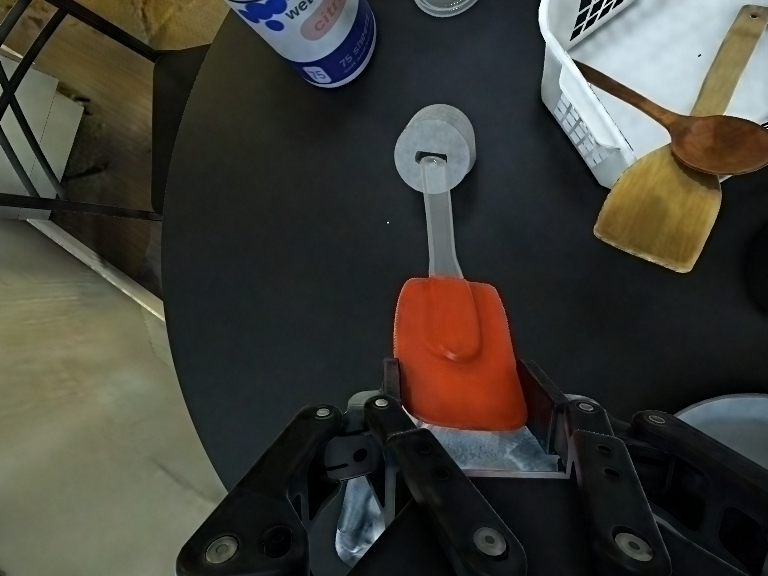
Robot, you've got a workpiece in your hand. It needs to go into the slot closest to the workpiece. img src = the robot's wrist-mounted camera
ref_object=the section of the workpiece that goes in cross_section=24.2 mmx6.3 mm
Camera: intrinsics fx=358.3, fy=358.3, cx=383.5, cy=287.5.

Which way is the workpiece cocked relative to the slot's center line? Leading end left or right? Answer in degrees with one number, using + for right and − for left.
-13.1
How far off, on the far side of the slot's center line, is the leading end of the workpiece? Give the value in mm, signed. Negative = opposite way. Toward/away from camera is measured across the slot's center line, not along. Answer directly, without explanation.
-2.5
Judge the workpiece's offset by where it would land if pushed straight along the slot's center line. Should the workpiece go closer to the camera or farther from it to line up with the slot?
Farther
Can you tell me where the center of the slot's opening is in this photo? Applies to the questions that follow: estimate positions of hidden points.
(430, 159)
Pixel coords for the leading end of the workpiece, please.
(432, 158)
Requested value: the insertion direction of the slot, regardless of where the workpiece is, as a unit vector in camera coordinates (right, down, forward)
[0.28, -0.65, 0.71]
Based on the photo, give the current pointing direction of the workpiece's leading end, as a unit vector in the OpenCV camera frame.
[0.04, -0.69, 0.73]
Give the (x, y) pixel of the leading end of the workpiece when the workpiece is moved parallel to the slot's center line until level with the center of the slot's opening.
(432, 156)
